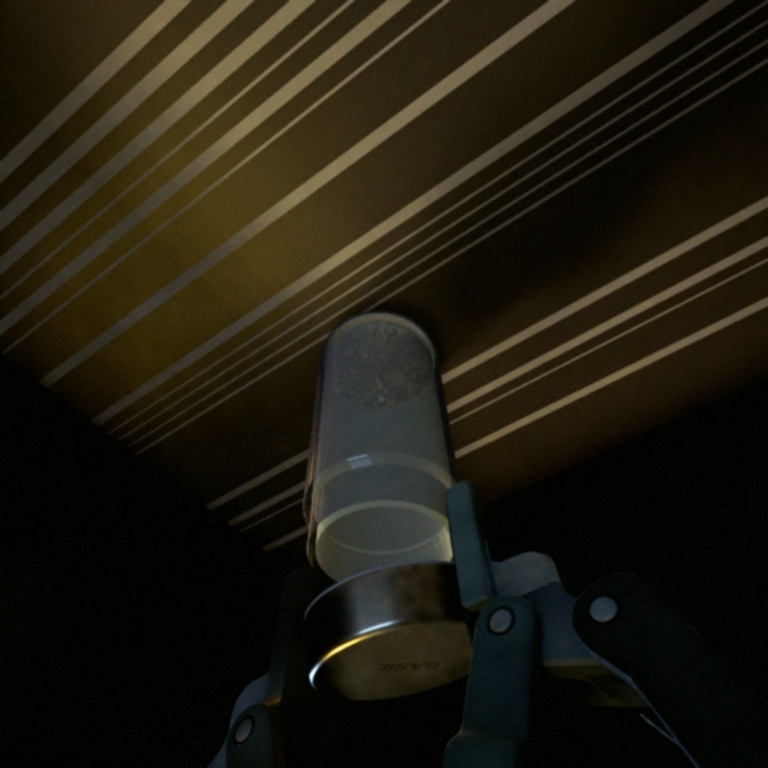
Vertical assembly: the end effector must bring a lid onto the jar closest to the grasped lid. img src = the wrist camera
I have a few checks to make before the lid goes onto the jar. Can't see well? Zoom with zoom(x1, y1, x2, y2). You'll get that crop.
zoom(280, 340, 610, 670)
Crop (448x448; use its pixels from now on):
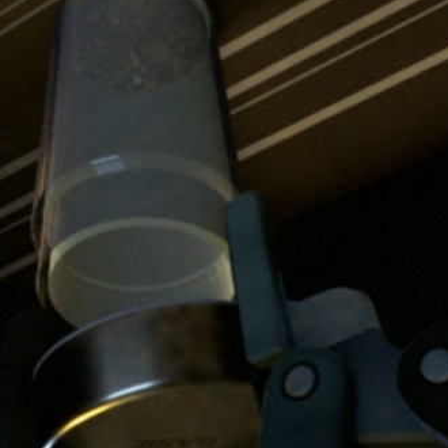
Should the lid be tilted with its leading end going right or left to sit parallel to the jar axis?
Right
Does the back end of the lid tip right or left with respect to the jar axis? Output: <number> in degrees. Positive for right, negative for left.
9
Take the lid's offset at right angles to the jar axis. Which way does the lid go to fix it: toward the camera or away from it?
Toward the camera, 5 mm.
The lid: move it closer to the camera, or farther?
Closer
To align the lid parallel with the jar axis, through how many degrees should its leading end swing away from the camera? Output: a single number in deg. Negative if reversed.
8
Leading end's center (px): (157, 362)
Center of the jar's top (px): (140, 238)
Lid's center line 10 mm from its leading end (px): (168, 418)
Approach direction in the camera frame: [-0.02, -0.60, 0.80]
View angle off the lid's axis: 67 deg
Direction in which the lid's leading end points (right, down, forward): [-0.18, -0.70, 0.69]
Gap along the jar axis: 25 mm
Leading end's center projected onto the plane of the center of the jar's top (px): (152, 252)
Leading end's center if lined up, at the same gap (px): (143, 347)
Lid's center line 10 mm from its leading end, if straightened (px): (159, 416)
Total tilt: 12 deg
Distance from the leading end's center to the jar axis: 5 mm
